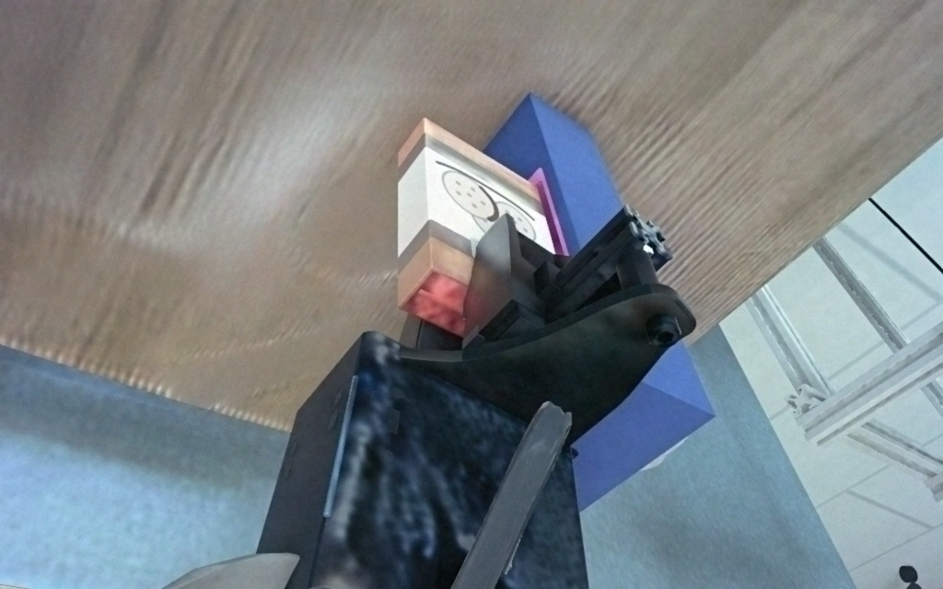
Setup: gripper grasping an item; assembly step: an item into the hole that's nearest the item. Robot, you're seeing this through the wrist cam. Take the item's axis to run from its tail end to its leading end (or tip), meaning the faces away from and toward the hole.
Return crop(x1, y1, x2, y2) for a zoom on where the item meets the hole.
crop(360, 100, 720, 460)
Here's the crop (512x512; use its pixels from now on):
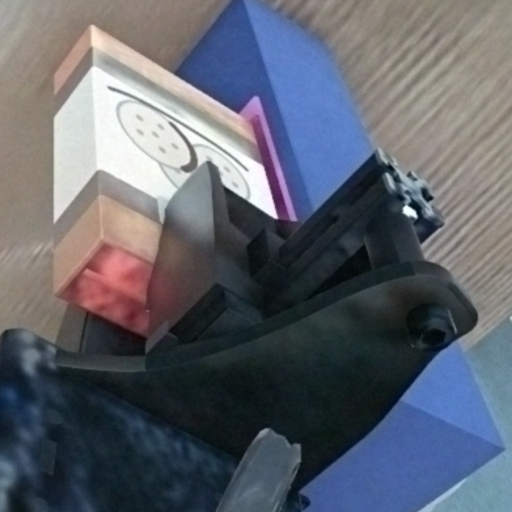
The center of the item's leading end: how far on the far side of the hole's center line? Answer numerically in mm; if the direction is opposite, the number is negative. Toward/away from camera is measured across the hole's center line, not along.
-2
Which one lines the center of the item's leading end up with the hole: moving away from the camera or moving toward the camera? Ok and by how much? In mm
Away, 2 mm
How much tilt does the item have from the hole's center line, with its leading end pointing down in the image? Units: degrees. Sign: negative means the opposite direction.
1
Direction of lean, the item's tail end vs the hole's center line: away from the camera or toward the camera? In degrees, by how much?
0°
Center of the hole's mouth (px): (258,242)
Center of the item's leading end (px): (255,239)
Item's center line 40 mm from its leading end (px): (102,155)
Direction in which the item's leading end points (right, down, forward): [0.80, 0.40, 0.44]
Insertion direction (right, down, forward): [0.81, 0.38, 0.44]
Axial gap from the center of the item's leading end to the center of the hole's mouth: 2 mm
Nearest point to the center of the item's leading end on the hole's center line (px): (250,237)
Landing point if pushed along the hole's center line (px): (263,244)
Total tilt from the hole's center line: 1°
